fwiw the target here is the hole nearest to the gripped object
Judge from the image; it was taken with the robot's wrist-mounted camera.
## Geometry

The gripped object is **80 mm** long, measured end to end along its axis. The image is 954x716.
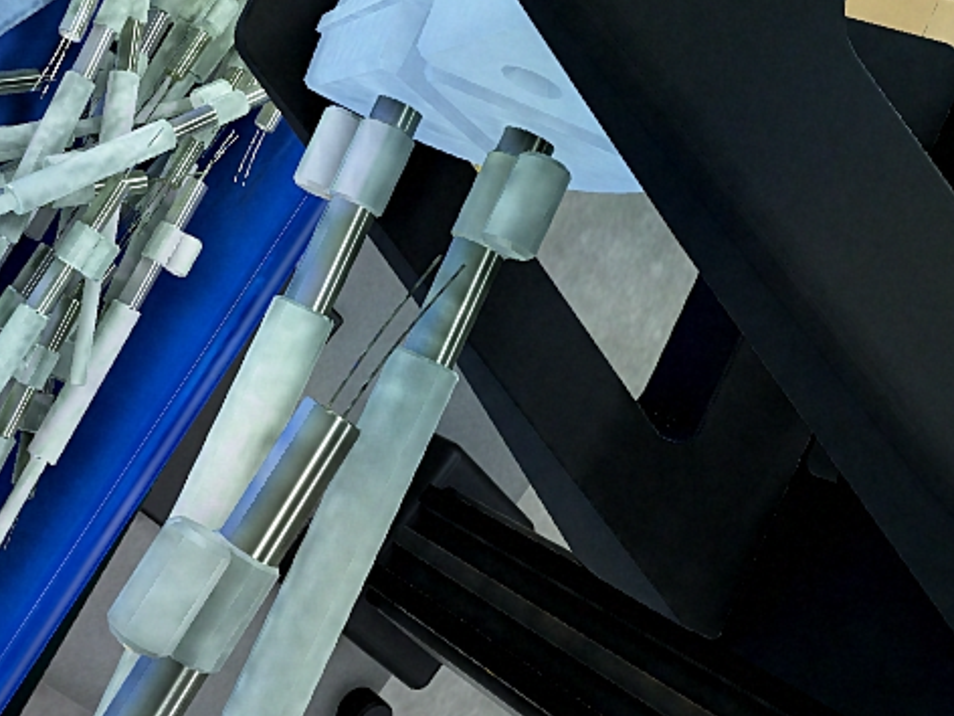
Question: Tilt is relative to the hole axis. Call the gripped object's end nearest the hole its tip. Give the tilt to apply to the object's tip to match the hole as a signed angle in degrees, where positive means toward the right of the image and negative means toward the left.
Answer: -7°
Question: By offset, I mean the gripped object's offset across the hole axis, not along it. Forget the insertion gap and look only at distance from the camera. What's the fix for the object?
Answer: Move it away from the camera.
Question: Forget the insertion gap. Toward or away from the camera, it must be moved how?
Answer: Away from the camera
